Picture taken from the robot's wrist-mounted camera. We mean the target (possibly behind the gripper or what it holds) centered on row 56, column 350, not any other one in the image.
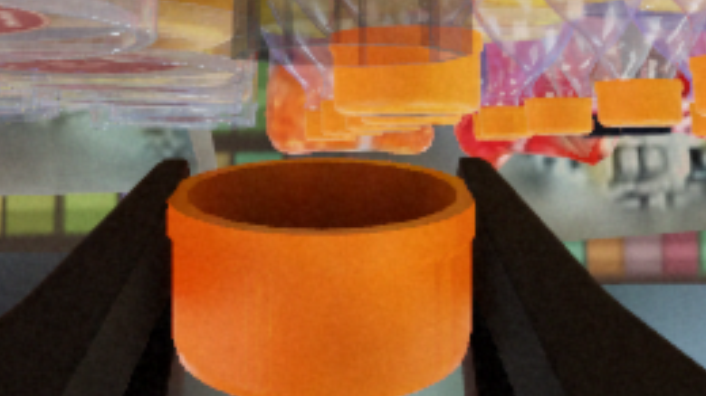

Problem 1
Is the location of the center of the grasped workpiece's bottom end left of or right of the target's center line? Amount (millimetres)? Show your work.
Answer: Leading end at (322, 190), target at (350, 56)
Gap along the axis ≈ 14.0 mm
Pushed straight on, it lands at (323, 54)
Its miss has a component of 27.5 px left
Scale that way ≈ 9.35 px/mm
Offset = 27.5 / 9.35 = 2.9 mm
So: left, 2.9 mm

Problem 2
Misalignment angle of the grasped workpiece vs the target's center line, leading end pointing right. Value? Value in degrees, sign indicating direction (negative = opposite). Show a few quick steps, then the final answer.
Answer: Leading end at (322, 190)
10 mm back along its center line: (322, 288)
If it were straight, that would be at (322, 293)
The difference has a component of 0.2 px left
At about 9.84 px/mm, that's 0.2 / 9.84 = 0.0 mm
Its rear end leans asin(0.0 / 10) = 0° that way
So: 0

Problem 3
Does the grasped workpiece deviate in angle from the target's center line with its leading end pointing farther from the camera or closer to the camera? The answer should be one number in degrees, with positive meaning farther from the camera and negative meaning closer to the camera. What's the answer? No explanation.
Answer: -12

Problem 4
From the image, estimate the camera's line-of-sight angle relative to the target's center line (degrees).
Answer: 84°

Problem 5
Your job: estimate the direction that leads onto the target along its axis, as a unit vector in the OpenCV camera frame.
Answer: [0.00, -0.98, 0.22]

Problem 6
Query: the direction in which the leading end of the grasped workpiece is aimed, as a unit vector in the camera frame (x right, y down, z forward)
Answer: [0.00, -1.00, 0.01]
